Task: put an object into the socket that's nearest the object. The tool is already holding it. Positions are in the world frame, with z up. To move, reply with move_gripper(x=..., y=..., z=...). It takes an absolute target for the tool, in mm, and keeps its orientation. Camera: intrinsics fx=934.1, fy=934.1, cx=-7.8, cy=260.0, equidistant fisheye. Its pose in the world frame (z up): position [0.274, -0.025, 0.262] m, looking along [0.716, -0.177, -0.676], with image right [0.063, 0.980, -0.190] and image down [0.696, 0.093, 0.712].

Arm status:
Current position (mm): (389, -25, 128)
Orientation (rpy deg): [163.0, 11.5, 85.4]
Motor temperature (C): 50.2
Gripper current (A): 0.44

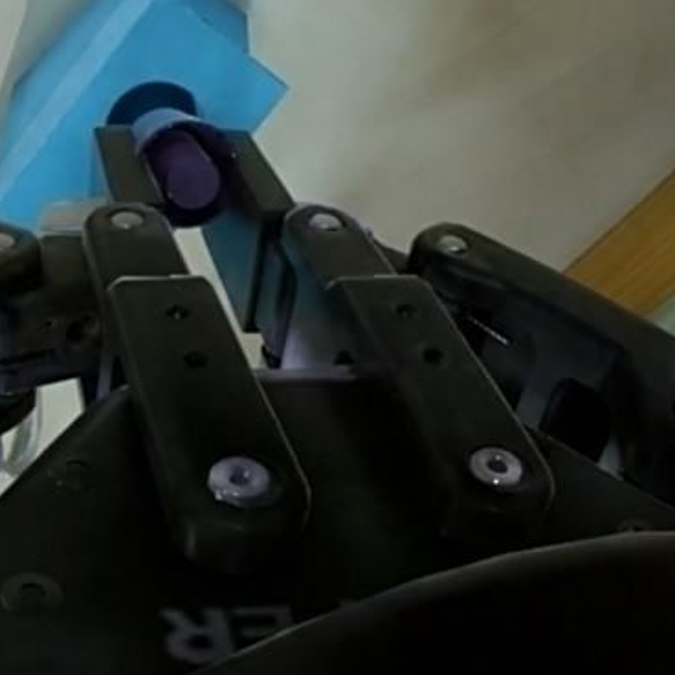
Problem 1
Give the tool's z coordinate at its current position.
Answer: 128 mm
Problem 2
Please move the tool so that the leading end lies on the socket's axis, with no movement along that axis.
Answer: move_gripper(x=389, y=-25, z=128)
